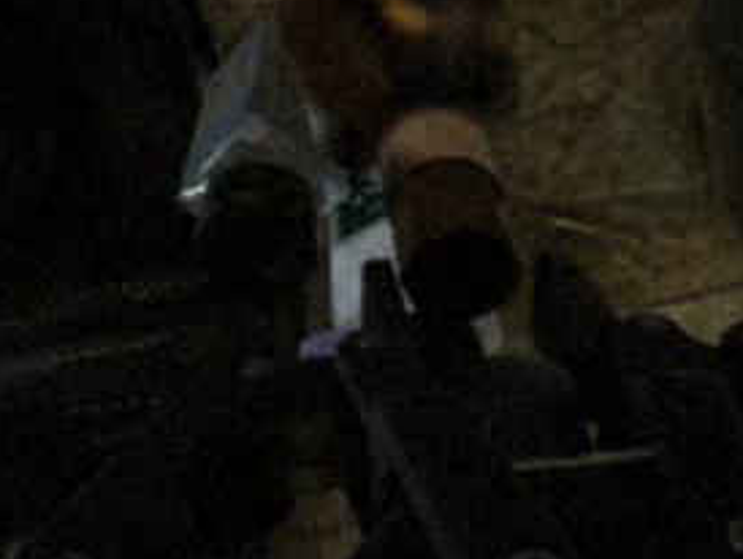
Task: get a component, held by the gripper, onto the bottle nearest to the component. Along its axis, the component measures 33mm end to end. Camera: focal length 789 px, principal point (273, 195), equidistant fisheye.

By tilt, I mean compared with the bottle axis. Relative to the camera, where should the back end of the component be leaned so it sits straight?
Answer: Toward the camera

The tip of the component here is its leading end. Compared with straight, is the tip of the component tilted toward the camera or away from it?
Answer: The tip is tilted 4° toward the camera.

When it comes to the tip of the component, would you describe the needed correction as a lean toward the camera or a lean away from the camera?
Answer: Away

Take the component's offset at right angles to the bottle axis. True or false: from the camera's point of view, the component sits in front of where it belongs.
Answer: False

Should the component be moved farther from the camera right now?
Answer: No
